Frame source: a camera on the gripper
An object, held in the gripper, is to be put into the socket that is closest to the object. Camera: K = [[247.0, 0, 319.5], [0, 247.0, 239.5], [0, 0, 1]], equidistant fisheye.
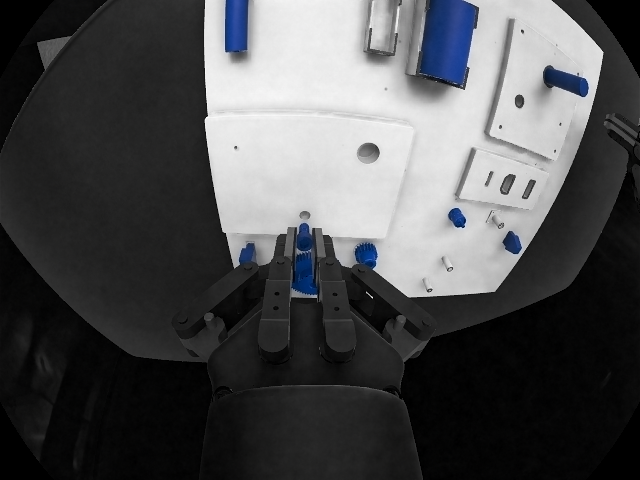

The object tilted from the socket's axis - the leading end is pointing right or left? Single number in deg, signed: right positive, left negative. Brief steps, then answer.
Leading end at (304, 227)
20 mm back along its center line: (304, 238)
If it were straight, that would be at (303, 243)
The difference has a component of 0.3 px right
At about 1.32 px/mm, that's 0.3 / 1.32 = 0.2 mm
Its back end leans asin(0.2 / 20) = 1° that way, so its leading end points left
So: -1

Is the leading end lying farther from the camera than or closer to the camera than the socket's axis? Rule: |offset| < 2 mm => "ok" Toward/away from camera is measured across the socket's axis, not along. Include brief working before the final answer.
Leading end at (304, 227), socket at (304, 215)
Gap along the axis ≈ 8.2 mm
Pushed straight in, it lands at (304, 221)
Its miss has a component of 5.9 px farther from the camera
Scale that way ≈ 0.96 px/mm
Offset = 5.9 / 0.96 = 6.1 mm
So: farther

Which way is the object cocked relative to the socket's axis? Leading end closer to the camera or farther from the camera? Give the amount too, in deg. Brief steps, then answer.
If it were straight, the object would be seen about 38° from end-on
It's seen about 25° from end-on
Its back end leans 38 - 25 = 13° closer to the camera, so its leading end points farther from the camera
So: farther, 13°

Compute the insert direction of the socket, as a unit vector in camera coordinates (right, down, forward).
[-0.03, -0.66, 0.75]
